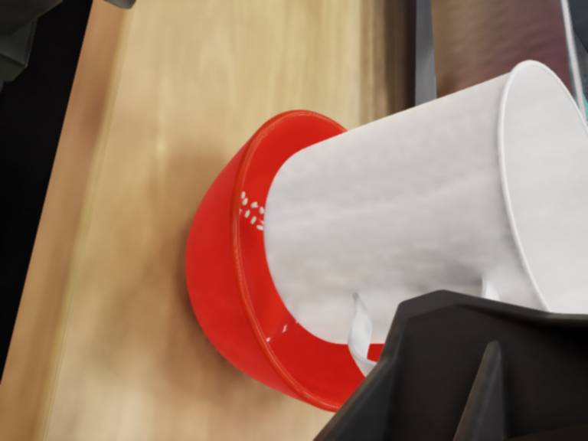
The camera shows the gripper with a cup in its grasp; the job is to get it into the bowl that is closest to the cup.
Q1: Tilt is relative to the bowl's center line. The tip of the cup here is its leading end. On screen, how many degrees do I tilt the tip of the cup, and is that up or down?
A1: 1.8°, down

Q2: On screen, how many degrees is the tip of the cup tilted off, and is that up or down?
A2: 1.8°, up

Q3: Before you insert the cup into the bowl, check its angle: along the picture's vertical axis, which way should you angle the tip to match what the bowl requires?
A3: Down

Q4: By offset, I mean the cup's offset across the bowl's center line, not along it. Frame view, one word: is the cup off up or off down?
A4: up

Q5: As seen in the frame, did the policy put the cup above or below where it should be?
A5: Above

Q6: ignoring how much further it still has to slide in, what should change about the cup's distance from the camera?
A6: make it farther

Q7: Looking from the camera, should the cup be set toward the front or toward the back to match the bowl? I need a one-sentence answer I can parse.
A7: It should be set toward the back.

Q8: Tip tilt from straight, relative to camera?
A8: 4.4° away from the camera.
